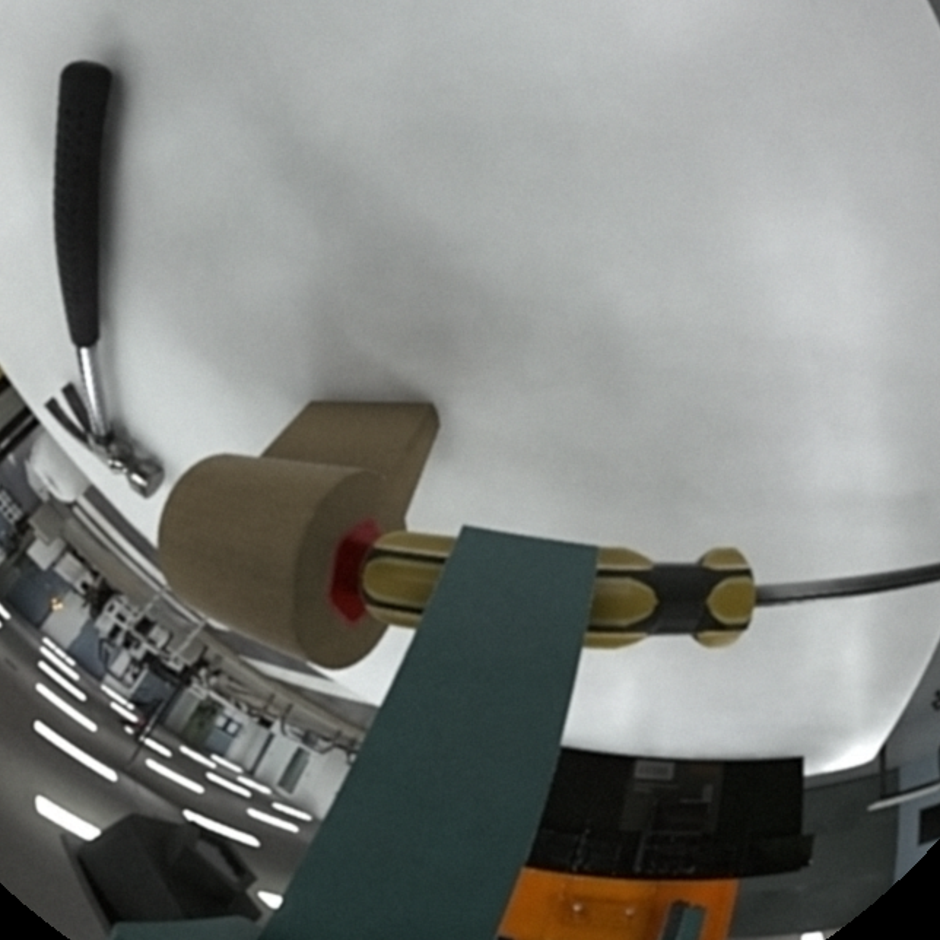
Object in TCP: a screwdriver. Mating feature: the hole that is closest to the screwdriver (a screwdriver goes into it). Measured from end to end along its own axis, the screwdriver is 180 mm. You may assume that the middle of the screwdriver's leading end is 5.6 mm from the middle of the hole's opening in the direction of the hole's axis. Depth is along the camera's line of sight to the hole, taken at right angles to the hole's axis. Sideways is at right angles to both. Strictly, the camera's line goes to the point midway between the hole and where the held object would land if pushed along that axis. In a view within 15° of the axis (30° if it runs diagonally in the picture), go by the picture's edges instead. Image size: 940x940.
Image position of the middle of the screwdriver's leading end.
(365, 572)

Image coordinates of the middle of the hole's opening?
(360, 572)

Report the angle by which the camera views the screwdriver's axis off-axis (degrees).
67 degrees

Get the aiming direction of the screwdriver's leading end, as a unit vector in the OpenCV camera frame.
[-0.97, -0.03, 0.25]

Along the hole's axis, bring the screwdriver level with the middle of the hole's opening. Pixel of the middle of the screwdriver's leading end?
(344, 568)

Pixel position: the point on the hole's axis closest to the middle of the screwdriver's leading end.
(381, 577)

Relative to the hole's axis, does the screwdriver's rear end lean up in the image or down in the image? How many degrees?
up, 3 degrees

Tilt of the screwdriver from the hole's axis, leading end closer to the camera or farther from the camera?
closer

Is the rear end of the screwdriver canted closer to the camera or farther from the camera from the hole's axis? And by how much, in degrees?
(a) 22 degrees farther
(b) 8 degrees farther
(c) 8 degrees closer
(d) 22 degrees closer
b

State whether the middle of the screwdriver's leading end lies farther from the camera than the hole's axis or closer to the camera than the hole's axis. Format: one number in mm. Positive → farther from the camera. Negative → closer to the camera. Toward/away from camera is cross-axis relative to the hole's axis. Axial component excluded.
-7.6

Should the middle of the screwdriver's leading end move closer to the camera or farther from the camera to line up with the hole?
farther
